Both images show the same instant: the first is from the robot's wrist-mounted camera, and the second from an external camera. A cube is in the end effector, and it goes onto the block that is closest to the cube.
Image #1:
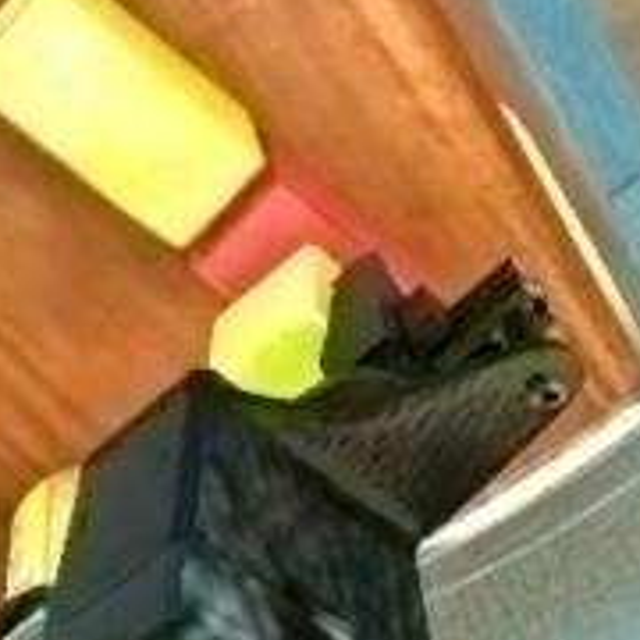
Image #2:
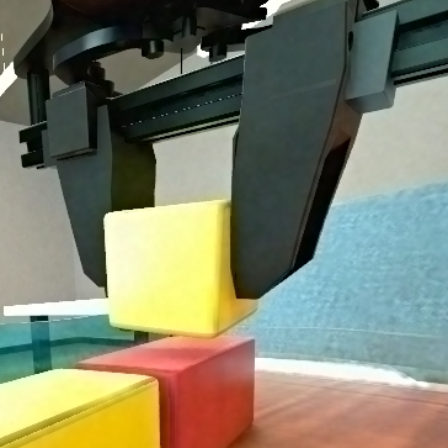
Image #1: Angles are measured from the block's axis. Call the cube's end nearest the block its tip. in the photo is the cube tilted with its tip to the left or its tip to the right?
right
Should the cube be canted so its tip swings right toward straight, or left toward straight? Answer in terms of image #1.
Left
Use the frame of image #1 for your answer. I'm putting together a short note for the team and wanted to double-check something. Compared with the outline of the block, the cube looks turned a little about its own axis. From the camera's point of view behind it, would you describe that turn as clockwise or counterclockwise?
Clockwise
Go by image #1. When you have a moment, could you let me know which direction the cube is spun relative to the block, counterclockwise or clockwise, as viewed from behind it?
Clockwise
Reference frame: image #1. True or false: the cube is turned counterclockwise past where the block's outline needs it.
False
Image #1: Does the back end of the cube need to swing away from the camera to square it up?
Yes
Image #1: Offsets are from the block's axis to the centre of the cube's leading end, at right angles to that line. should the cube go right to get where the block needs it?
yes
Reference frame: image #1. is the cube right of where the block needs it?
no
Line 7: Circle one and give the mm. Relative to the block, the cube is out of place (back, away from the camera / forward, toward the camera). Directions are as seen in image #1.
Forward, toward the camera, 2 mm
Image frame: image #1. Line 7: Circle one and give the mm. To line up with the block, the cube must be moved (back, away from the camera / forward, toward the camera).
Back, away from the camera, 2 mm
